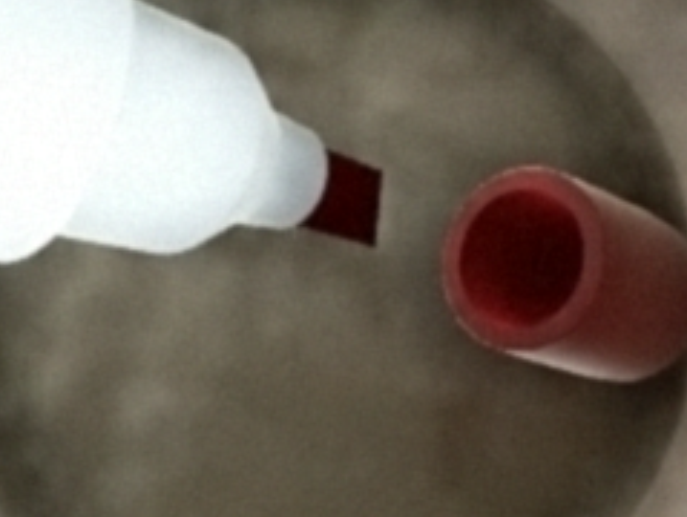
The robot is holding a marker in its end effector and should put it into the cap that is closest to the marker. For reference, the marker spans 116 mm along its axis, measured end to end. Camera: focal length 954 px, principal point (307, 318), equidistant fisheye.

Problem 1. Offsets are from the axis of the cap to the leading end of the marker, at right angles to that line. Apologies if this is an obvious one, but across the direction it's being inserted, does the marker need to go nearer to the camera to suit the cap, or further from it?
further
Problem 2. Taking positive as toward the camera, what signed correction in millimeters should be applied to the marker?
-2.9 mm
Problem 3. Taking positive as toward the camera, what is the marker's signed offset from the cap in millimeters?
+2.9 mm
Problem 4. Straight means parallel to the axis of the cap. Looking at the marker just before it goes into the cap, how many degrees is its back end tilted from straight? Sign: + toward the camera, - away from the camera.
-2°
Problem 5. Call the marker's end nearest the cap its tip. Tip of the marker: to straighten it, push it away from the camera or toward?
Away
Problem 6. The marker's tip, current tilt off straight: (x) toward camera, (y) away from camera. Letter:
x
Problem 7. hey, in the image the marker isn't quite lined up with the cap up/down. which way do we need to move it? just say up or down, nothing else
up
